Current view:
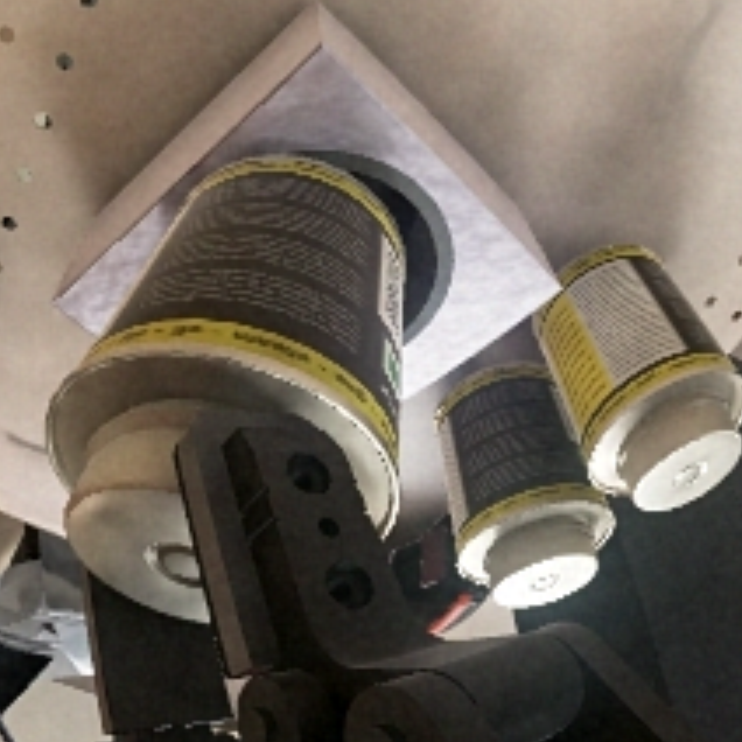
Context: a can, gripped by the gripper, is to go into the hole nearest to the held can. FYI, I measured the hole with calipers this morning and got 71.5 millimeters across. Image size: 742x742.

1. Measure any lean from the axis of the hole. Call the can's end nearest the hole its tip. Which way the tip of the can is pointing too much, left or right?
It points too much to the right.
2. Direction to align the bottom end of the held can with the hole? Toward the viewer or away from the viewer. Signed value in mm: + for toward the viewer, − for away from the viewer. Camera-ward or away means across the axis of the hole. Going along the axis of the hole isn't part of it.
-10.7
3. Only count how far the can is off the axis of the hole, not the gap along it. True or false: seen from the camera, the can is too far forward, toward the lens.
True
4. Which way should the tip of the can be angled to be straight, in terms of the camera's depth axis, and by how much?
Toward the camera, 4°
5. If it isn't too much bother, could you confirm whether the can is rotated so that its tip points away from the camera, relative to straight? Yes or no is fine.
Yes
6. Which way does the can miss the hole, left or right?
left
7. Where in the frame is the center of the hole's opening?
(317, 275)
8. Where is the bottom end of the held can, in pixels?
(285, 264)
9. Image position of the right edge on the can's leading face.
(405, 270)
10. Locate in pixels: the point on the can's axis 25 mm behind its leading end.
(269, 317)
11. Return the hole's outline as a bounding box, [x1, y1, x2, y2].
[196, 167, 437, 362]
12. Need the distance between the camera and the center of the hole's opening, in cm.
19.6 cm
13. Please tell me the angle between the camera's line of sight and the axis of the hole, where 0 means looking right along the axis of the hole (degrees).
36
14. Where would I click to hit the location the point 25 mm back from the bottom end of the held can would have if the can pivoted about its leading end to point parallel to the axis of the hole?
(283, 322)
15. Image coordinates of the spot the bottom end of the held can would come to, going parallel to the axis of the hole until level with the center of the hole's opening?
(286, 245)
